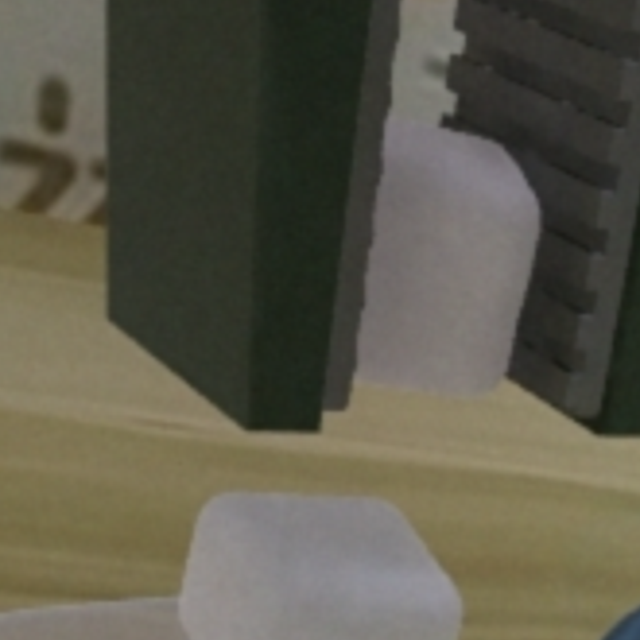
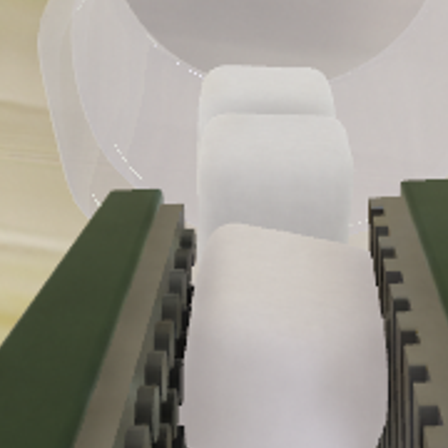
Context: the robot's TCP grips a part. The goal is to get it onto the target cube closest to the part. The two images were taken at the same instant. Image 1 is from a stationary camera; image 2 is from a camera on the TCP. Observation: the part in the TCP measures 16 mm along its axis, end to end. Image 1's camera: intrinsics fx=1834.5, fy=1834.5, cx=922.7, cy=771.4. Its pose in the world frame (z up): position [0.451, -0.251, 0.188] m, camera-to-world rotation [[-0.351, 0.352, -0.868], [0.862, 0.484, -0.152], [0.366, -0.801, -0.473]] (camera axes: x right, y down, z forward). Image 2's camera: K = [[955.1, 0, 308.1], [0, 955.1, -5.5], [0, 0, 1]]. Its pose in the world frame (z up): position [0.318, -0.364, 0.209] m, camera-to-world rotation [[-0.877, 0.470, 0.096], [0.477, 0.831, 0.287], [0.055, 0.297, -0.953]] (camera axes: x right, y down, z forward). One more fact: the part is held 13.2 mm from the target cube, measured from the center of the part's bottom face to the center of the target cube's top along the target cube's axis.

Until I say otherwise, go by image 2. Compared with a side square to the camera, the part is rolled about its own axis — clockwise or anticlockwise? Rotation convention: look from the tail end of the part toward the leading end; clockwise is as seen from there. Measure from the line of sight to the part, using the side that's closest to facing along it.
Clockwise

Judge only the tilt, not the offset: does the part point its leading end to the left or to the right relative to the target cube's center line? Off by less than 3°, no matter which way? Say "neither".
neither

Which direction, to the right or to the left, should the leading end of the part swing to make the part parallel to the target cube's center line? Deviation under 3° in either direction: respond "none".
none

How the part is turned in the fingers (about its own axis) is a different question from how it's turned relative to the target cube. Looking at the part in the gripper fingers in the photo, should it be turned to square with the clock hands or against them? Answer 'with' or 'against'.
against

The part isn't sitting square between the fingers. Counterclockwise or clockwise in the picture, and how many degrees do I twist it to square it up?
Counterclockwise, 15.0°

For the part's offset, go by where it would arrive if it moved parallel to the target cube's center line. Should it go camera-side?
No.

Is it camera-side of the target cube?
Yes.

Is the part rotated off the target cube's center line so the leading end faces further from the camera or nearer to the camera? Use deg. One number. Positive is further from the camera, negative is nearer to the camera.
1.5

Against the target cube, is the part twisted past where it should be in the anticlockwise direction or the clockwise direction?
clockwise

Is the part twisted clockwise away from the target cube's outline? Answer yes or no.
Yes
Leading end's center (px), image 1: (374, 361)
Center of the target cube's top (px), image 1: (338, 535)
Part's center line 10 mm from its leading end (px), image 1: (402, 228)
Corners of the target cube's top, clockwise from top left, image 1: (205, 477), (395, 490), (471, 592), (273, 587)
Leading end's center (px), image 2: (285, 285)
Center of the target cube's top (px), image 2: (275, 228)
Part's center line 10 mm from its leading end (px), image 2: (286, 357)
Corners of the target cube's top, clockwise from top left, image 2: (205, 160), (353, 165), (341, 293), (200, 290)
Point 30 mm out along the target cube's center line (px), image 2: (284, 445)
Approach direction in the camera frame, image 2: [-0.05, -0.30, 0.95]
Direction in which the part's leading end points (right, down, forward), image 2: [-0.03, -0.27, 0.96]
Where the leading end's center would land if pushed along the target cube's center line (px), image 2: (281, 210)
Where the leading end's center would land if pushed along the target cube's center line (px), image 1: (335, 520)
